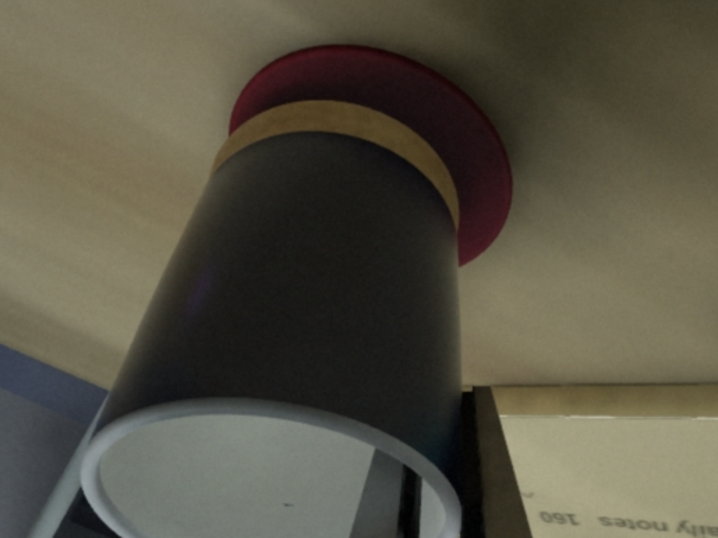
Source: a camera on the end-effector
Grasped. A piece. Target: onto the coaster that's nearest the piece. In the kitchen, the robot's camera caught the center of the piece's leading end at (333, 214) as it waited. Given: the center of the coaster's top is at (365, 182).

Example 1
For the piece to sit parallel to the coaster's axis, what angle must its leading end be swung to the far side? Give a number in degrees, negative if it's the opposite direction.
-10
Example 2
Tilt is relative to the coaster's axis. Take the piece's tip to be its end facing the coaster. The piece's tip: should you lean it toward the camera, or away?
toward
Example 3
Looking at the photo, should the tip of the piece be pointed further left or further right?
It should be pointed further right.
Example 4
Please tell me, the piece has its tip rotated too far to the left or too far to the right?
Too far to the left.
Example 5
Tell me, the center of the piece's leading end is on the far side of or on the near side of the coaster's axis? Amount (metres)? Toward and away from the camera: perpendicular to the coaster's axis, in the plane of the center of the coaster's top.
0.006 m to the far side
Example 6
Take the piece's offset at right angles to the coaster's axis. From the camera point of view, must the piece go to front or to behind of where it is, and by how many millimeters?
To front, 6 mm
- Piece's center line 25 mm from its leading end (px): (322, 268)
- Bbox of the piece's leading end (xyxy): [209, 99, 458, 302]
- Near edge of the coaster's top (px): (415, 65)
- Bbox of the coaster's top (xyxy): [228, 50, 512, 279]
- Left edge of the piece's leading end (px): (210, 172)
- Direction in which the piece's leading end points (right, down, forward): [0.08, -0.72, 0.69]
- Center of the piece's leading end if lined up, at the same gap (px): (355, 209)
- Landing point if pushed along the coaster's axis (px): (344, 188)
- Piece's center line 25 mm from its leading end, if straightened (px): (308, 274)
